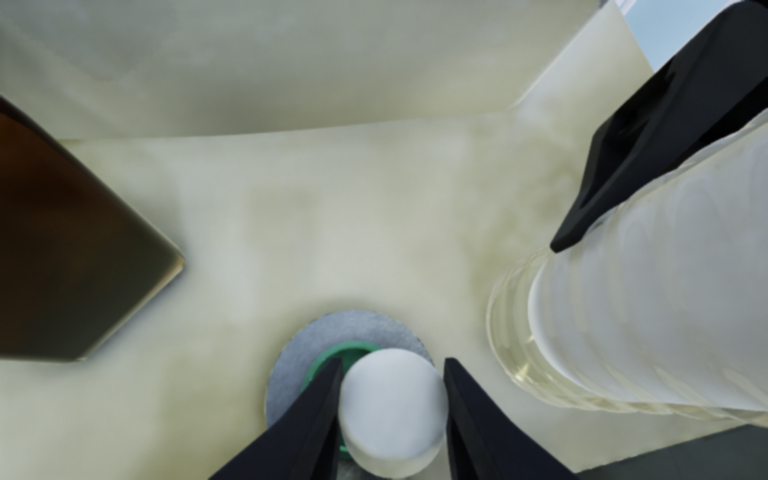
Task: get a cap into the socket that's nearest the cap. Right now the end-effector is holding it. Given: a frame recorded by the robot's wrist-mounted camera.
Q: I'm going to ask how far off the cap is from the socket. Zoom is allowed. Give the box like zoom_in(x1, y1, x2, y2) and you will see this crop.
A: zoom_in(270, 240, 510, 480)
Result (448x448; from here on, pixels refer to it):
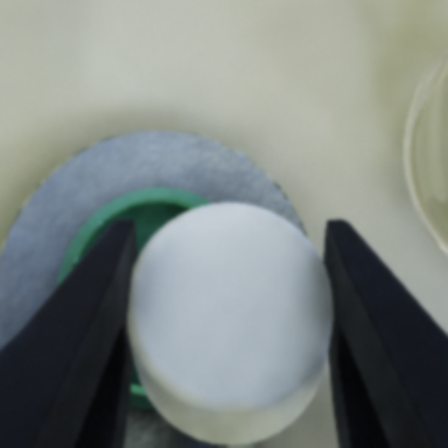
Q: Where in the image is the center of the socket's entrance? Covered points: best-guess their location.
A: [159, 292]
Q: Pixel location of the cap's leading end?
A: [229, 333]
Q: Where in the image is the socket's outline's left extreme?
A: [67, 292]
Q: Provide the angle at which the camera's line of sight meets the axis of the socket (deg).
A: 5 degrees
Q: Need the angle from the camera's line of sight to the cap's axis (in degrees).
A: 20 degrees
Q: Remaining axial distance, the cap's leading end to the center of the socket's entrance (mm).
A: Unclear when looking along the axis: roughly 12 to 26 mm. A look from the side would settle it.
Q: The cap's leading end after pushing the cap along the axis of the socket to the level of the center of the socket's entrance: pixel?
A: [215, 325]
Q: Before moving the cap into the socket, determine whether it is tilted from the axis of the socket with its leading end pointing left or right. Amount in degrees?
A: right, 9 degrees
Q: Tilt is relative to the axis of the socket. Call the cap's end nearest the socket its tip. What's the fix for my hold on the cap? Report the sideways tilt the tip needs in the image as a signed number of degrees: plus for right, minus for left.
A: -9°
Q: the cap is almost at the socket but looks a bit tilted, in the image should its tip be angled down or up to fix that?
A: its tip should be angled up.
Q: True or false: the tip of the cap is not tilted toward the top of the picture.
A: True
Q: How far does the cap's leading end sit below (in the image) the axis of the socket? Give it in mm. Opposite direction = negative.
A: +5.5
